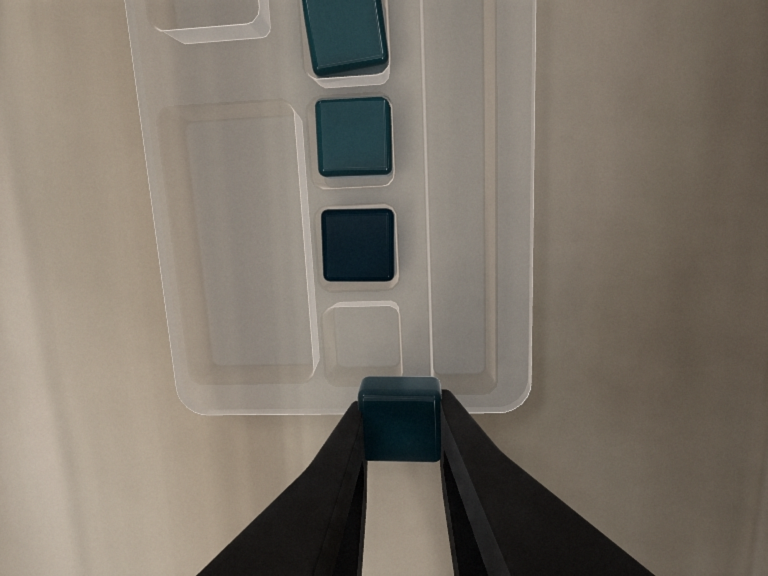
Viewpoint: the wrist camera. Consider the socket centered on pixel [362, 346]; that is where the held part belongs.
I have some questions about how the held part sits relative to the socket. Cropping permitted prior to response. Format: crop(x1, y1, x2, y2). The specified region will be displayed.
crop(280, 240, 530, 490)
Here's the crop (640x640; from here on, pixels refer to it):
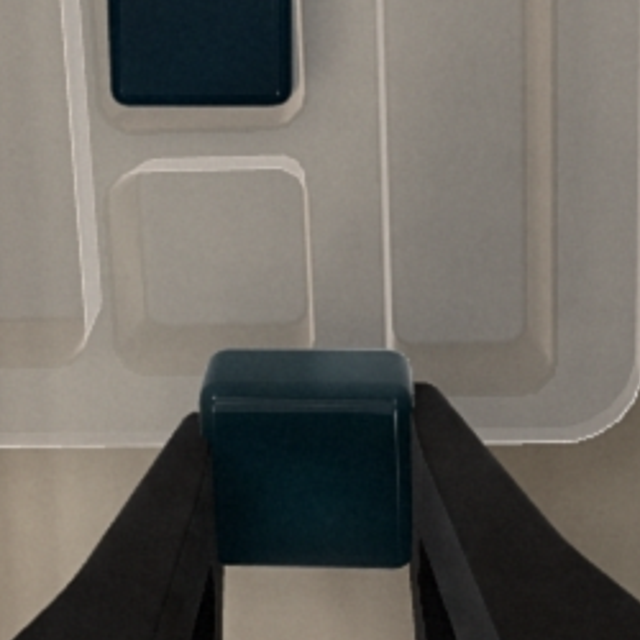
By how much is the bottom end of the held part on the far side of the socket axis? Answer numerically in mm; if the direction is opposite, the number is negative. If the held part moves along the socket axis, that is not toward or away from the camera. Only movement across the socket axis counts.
11
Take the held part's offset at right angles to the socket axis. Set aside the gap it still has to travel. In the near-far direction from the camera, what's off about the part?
It's too far from the camera.
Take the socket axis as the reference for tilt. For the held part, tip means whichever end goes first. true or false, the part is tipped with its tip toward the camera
true
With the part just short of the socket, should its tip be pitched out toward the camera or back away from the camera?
Back away from the camera
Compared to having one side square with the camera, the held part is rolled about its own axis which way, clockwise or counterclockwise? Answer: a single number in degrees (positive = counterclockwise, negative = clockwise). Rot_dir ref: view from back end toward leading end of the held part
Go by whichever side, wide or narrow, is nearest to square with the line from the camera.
6
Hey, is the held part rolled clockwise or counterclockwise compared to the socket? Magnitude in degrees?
Clockwise, 1°
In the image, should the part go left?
Yes
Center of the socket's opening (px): (210, 273)
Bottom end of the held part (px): (311, 429)
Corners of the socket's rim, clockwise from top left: (103, 173), (307, 166), (315, 371), (118, 374)
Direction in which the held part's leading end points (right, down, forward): [0.09, -0.30, 0.95]
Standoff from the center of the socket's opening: 8 mm
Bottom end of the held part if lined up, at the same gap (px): (200, 298)
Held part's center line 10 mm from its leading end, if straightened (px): (307, 476)
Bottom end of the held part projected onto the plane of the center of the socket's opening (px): (314, 395)
